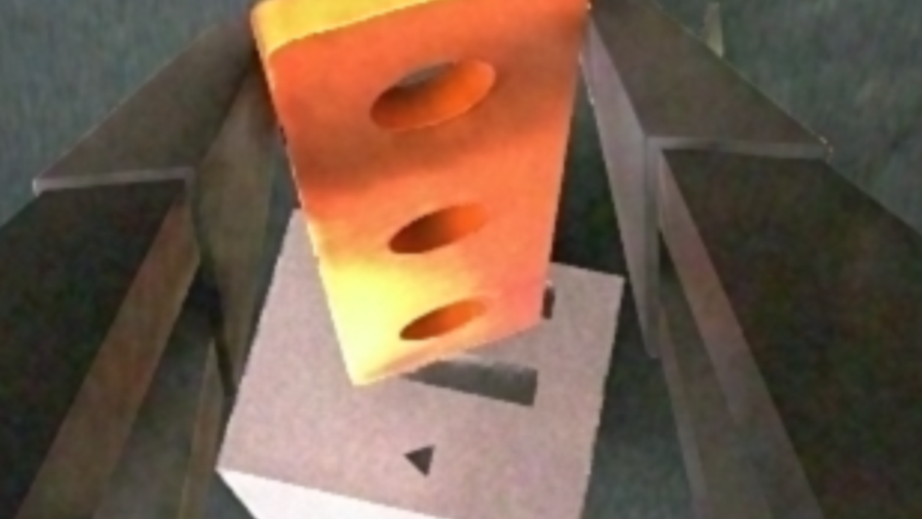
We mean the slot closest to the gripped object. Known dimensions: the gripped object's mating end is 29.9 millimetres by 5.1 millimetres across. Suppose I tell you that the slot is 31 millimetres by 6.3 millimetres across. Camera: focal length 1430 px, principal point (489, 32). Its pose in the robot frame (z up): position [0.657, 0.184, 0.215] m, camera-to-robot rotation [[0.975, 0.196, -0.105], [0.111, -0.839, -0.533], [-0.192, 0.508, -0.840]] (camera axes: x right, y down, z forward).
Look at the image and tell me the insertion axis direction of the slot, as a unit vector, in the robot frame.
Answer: [0.00, -0.87, -0.50]
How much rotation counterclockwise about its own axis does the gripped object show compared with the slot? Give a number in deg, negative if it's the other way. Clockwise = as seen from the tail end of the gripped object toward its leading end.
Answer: 32
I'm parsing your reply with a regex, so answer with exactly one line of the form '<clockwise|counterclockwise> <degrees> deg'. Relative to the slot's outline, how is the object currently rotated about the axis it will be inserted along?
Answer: counterclockwise 32 deg
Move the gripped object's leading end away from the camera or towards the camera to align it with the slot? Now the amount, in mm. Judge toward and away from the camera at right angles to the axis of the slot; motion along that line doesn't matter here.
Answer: 0.3 mm away
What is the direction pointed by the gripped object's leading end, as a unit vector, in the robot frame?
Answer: [-0.01, -0.87, -0.49]
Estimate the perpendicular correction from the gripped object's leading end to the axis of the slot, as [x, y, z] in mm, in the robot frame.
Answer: [-0.5, 0.1, -0.2]
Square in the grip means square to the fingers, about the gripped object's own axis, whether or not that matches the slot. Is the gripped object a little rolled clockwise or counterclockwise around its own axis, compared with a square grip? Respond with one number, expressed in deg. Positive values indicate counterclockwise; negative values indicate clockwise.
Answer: 17
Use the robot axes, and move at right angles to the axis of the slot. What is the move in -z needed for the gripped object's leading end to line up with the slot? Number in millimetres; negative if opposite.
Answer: 0.2
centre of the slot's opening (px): (443, 368)
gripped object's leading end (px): (442, 340)
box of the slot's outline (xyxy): [345, 329, 540, 407]
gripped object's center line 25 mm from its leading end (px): (440, 288)
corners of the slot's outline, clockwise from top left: (355, 329), (540, 369), (532, 407), (345, 366)
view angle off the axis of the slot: 15 degrees
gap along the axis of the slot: 16.7 mm
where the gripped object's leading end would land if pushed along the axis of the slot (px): (445, 369)
